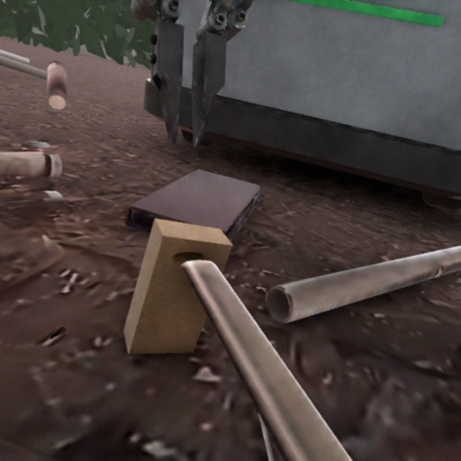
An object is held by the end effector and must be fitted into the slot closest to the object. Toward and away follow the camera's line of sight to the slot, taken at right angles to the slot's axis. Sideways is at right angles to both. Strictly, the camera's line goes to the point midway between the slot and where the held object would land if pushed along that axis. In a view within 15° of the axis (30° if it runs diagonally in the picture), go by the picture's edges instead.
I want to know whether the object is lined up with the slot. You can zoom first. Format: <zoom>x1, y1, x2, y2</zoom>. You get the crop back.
<zoom>140, 200, 280, 340</zoom>
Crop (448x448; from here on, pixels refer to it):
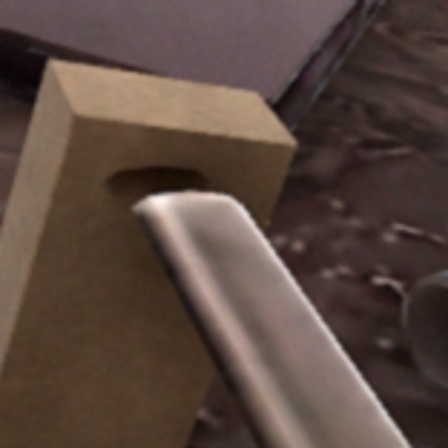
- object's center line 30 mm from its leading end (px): [280, 357]

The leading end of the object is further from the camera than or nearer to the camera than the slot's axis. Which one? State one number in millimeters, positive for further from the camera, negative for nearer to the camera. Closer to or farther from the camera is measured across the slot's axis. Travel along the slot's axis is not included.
-2.7

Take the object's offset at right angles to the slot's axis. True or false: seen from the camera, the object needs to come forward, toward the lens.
False
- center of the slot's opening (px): [156, 183]

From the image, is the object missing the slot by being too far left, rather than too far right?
No
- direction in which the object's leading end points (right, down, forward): [-0.37, -0.40, 0.84]
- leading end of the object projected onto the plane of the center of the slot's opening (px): [160, 160]
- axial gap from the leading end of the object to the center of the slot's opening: 11.5 mm

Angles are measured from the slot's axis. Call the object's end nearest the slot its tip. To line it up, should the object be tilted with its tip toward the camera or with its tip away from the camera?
Tilt it 1.8° with its tip toward the camera.

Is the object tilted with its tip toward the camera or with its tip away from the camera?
It's tilted 1.8° with its tip away from the camera.
